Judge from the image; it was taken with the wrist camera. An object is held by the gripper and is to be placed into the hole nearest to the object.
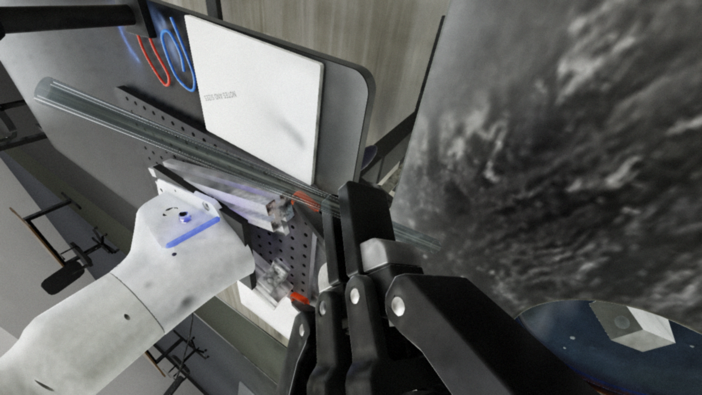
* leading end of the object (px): x=435, y=247
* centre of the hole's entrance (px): x=622, y=322
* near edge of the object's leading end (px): x=441, y=249
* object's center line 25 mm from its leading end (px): x=398, y=232
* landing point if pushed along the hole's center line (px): x=621, y=323

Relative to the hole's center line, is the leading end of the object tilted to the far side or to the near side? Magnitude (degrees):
7° to the far side

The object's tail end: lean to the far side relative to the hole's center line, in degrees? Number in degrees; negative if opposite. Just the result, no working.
-7

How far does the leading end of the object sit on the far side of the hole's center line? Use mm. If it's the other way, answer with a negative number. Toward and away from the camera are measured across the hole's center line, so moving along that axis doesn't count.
0.2
